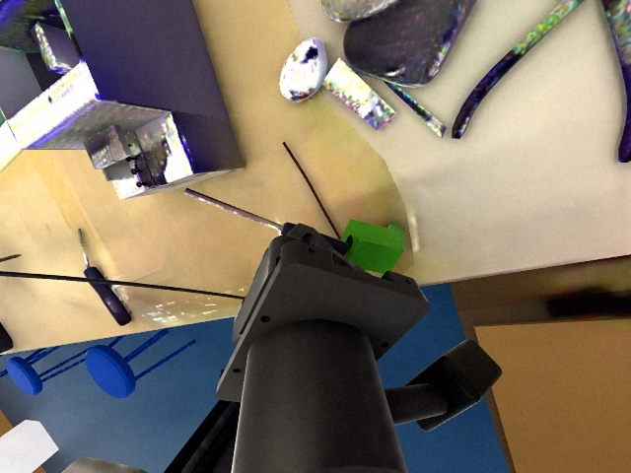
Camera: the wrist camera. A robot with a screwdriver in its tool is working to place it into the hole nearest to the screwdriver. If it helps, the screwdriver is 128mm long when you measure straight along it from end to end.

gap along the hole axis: 1.6 mm
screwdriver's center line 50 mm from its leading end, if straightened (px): (287, 237)

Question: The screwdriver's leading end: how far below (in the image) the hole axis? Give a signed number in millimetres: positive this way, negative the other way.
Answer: 6.2
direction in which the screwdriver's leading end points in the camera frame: [0.91, 0.33, 0.27]

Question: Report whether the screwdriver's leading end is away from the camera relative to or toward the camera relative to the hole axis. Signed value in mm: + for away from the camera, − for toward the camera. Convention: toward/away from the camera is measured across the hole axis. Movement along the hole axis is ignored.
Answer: -0.5
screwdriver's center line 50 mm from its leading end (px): (289, 230)

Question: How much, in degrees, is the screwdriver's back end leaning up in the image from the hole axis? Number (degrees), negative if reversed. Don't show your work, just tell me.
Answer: 7

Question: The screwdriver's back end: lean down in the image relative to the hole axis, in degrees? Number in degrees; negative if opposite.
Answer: -7
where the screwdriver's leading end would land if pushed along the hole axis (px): (347, 250)
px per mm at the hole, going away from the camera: 0.5
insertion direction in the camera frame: [0.94, 0.21, 0.26]
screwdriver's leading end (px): (345, 250)
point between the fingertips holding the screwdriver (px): (301, 234)
